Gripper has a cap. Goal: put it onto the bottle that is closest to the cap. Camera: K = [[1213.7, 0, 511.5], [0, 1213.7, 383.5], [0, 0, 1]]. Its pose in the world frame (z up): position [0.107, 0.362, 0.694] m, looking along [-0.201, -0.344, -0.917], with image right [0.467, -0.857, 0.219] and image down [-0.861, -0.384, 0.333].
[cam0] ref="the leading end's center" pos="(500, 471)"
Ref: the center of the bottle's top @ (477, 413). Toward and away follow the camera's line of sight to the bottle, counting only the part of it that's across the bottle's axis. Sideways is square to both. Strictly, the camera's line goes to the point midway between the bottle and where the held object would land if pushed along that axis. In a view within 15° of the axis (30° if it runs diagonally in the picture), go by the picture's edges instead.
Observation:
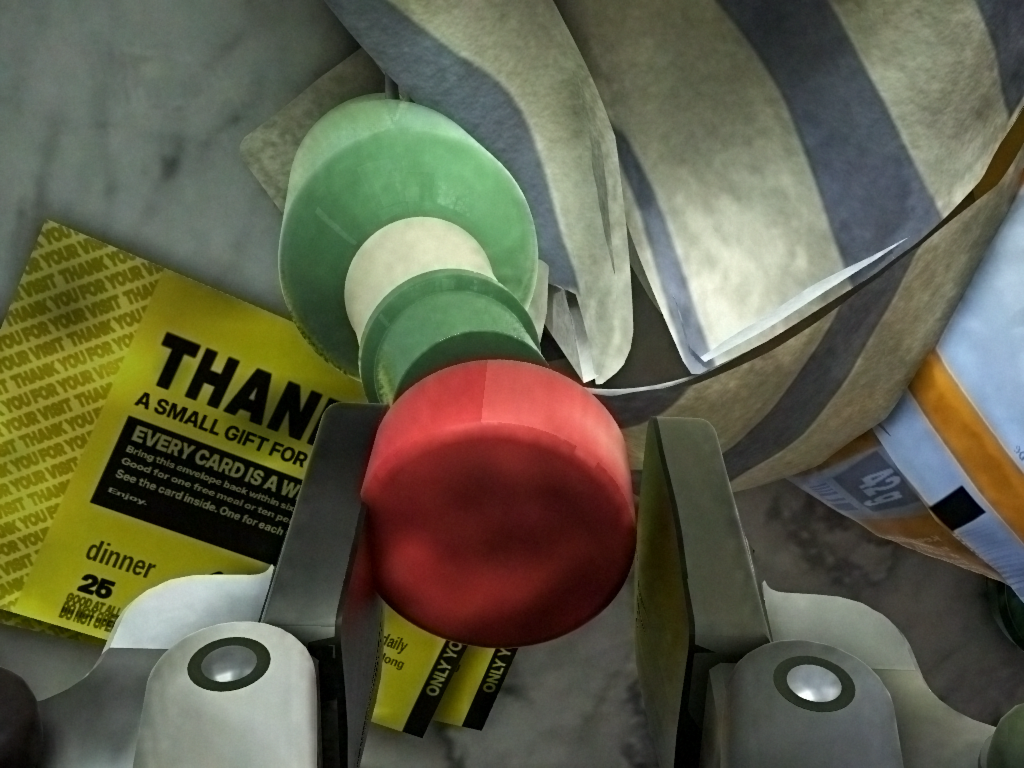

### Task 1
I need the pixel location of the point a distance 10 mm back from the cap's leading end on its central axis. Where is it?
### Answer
(496, 527)
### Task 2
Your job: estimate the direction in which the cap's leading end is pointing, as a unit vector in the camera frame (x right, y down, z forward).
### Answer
[0.03, -0.46, 0.89]
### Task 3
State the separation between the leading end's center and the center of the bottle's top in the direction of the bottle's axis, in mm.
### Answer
24 mm
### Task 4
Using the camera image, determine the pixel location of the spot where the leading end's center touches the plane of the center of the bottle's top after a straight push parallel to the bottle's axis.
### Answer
(458, 391)
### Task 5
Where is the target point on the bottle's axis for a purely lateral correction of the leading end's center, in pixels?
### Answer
(521, 495)
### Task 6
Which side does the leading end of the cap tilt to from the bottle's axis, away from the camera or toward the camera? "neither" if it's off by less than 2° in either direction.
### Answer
neither
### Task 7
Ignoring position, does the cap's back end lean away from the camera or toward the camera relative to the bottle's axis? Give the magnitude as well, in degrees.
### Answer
away, 1°
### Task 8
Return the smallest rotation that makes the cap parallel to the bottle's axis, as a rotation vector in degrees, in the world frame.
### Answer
[9, 14, 0]
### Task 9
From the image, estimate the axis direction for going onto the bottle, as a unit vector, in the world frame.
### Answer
[0.00, 0.00, -1.00]
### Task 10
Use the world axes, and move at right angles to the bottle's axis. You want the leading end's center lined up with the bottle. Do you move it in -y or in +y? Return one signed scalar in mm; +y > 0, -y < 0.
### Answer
-3
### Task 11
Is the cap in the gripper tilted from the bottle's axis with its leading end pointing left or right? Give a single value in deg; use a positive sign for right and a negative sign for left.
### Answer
+16
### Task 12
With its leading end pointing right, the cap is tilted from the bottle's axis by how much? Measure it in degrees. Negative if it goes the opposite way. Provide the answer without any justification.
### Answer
+16
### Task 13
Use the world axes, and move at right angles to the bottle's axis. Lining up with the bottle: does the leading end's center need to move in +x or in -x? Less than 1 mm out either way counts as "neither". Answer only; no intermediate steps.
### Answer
-x
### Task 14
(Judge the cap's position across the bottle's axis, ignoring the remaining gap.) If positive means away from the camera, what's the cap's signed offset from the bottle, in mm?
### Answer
-4 mm
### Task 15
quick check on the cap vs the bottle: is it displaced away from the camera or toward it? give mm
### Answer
toward the camera, 4 mm
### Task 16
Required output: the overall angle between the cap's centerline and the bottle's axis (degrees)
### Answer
16°
